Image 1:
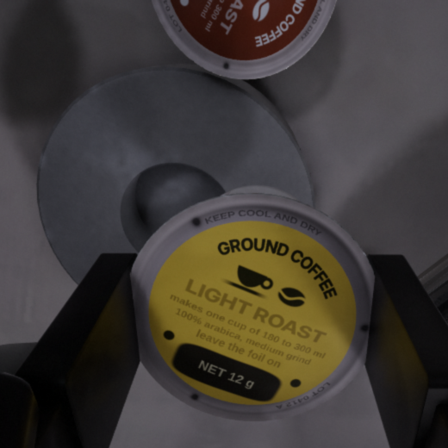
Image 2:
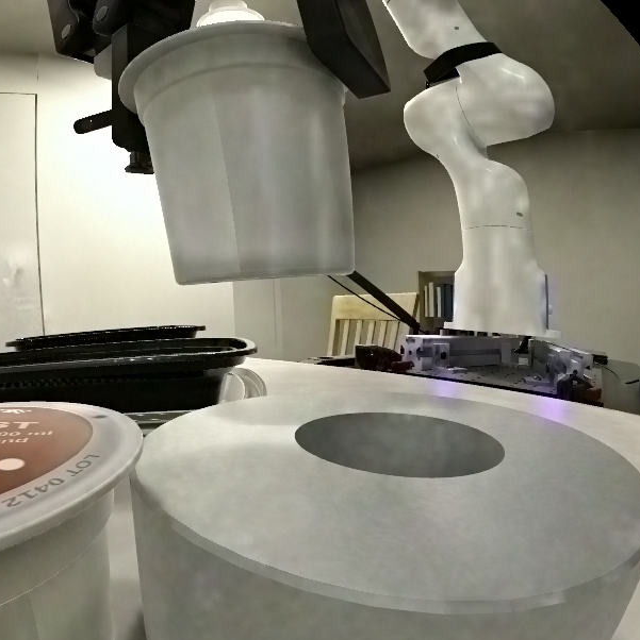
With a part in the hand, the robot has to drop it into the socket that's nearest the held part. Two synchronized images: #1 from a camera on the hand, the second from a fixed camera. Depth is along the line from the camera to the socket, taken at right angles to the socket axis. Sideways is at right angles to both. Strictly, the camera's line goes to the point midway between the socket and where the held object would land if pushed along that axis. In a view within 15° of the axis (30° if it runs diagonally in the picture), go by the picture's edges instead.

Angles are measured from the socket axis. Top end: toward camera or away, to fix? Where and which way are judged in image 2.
away

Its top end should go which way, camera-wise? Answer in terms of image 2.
Away from the camera.

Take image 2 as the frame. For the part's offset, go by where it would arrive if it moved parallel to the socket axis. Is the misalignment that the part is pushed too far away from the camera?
Yes

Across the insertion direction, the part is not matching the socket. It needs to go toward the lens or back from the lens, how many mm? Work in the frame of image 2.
Toward the lens, 9.9 mm.

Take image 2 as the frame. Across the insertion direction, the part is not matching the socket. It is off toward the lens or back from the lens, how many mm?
Back from the lens, 9.9 mm.

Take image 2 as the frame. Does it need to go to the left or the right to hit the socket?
right

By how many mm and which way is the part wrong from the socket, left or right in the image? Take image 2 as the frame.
26.8 mm left
